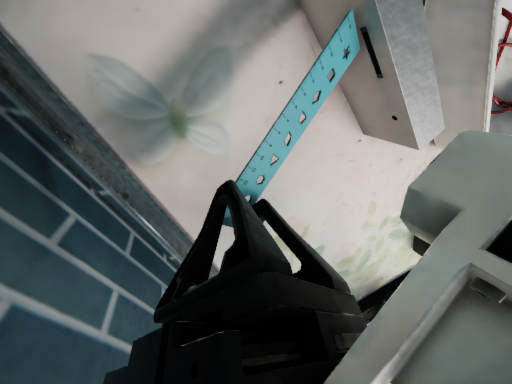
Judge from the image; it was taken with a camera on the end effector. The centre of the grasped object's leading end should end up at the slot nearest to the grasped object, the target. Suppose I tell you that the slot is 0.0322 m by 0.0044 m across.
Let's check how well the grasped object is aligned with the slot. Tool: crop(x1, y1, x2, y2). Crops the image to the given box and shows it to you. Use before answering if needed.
crop(160, 0, 400, 240)
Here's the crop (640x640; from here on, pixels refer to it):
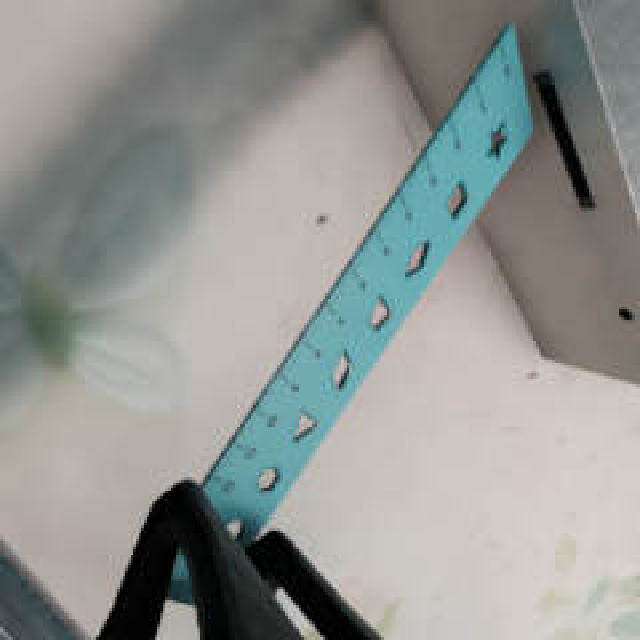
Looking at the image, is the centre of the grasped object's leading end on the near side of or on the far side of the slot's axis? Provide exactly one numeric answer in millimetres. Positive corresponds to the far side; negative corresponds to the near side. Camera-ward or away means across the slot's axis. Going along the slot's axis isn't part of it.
-6.9
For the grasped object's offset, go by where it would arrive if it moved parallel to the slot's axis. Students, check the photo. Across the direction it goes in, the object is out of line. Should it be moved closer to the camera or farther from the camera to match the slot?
Farther
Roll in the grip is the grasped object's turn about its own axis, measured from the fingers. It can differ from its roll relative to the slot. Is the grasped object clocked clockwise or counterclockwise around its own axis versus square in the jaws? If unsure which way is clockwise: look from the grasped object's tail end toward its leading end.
clockwise
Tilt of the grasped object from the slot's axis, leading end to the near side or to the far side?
far side
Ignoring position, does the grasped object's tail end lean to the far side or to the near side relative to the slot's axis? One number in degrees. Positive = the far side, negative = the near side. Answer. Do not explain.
-4
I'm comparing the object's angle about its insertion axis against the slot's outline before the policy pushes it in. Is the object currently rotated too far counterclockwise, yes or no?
No.
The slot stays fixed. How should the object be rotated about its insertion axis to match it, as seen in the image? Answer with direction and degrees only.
counterclockwise 19 degrees
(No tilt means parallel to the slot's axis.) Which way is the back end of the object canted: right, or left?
It's canted right.
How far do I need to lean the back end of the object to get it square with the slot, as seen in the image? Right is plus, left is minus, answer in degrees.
-11°
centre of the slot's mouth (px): [566, 145]
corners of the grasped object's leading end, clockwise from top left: [507, 21], [513, 20], [534, 130], [528, 130]
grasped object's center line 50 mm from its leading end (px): [405, 253]
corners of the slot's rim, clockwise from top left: [538, 88], [552, 84], [590, 197], [578, 198]
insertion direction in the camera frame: [0.71, -0.70, -0.12]
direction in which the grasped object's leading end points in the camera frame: [0.56, -0.83, -0.08]
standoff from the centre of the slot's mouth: 3.4 mm
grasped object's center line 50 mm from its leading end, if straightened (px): [375, 232]
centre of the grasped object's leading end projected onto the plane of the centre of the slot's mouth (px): [532, 69]
